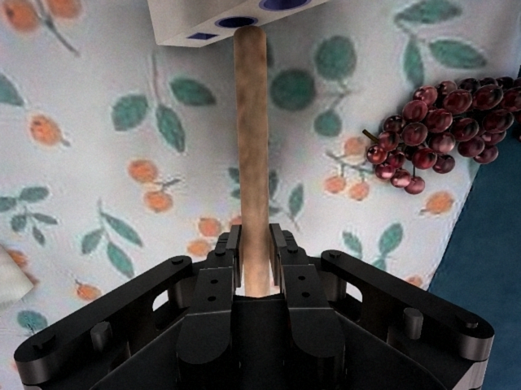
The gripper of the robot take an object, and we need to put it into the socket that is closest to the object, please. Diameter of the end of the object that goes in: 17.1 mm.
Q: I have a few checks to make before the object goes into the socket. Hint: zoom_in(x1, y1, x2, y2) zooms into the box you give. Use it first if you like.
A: zoom_in(160, 0, 360, 200)
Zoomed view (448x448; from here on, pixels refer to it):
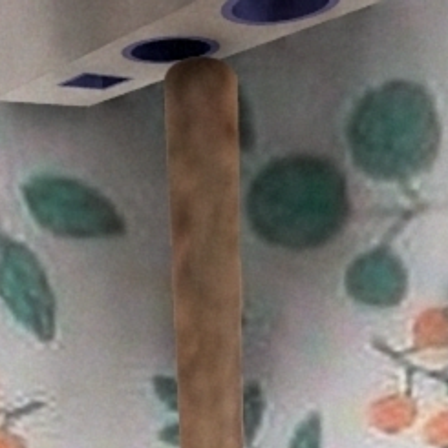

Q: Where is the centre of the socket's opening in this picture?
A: (171, 50)

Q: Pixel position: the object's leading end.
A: (200, 62)

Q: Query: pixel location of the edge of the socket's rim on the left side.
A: (130, 54)

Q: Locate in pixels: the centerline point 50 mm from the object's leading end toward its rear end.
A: (207, 286)

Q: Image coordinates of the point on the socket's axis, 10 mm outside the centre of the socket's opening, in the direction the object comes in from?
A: (175, 102)

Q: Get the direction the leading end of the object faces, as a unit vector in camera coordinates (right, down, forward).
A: [-0.02, -0.97, -0.25]

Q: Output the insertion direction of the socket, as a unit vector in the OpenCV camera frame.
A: [-0.08, -0.92, -0.38]

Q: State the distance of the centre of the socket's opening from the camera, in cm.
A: 15.1 cm

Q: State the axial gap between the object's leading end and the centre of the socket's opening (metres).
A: 0.0021 m

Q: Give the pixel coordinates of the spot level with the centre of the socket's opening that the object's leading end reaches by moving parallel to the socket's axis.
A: (199, 51)

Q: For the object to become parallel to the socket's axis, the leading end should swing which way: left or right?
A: Left

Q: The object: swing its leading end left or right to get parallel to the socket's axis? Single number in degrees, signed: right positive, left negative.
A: -3

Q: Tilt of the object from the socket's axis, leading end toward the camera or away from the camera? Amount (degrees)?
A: Away, 8°
